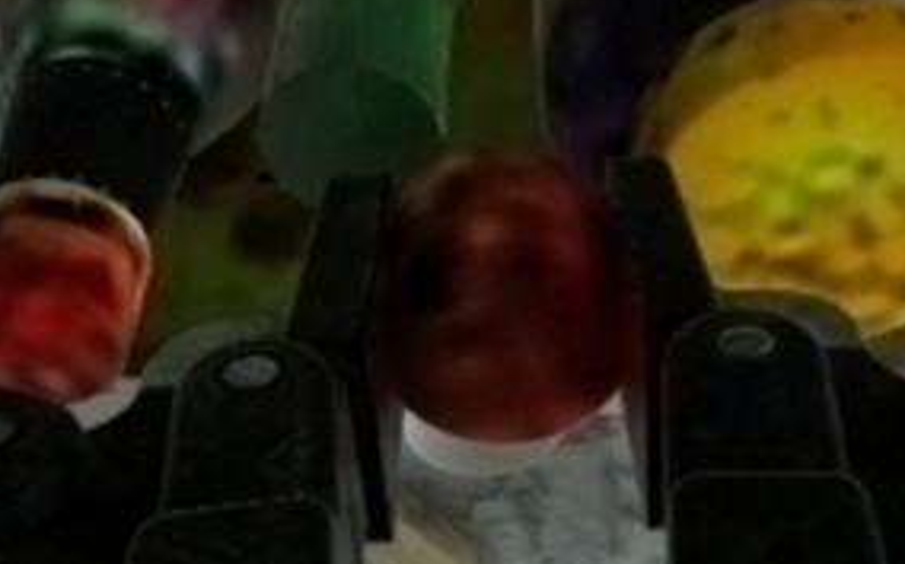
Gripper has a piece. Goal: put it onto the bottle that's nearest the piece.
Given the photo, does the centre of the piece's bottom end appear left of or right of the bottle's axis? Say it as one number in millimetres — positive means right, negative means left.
16.9
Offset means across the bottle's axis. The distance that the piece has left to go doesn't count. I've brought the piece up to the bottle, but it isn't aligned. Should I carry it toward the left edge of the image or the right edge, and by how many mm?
The left edge, 16.9 mm
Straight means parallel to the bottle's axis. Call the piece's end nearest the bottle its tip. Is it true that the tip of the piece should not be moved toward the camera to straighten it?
No
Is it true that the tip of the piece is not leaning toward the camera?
Yes
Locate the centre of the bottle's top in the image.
[351, 144]
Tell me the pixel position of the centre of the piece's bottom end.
[500, 244]
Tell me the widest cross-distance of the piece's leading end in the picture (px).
232 px
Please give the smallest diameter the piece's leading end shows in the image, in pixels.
189 px
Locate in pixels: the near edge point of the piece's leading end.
[510, 144]
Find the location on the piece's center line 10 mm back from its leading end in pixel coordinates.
[502, 302]
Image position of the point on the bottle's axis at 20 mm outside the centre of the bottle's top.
[336, 260]
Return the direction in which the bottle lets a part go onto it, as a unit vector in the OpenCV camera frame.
[-0.04, -0.67, 0.74]
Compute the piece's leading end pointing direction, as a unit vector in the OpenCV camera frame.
[-0.05, -0.60, 0.80]
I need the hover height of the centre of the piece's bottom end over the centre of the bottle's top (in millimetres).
16.3 mm
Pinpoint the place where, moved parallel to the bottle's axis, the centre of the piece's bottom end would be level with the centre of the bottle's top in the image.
[499, 152]
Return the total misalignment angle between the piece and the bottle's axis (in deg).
5°
